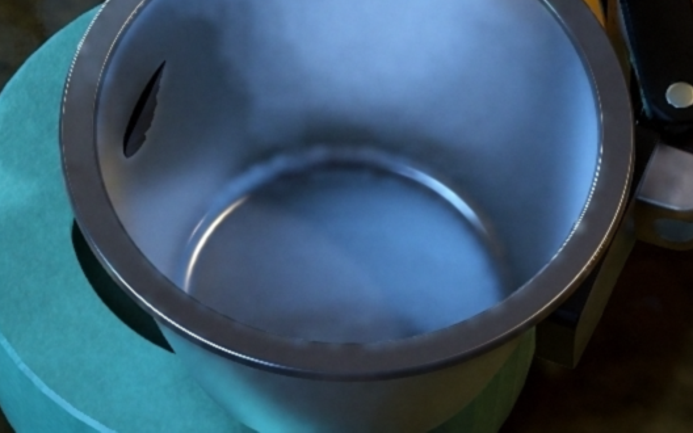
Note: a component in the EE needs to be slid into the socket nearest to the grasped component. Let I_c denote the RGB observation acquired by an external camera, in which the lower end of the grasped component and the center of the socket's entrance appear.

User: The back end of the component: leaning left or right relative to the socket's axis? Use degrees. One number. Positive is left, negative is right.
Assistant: 0
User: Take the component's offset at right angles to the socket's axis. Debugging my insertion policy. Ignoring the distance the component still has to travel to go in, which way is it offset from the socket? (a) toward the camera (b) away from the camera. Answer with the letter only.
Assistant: a
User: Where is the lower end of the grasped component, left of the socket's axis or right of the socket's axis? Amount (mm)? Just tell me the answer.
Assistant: right, 14.9 mm
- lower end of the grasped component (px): (341, 302)
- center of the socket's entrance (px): (259, 203)
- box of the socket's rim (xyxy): [68, 47, 446, 369]
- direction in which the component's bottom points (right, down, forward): [-0.05, 0.55, 0.84]
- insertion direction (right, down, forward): [-0.05, 0.55, 0.84]
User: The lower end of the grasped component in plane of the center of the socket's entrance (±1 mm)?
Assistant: yes
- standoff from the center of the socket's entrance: 0.4 mm
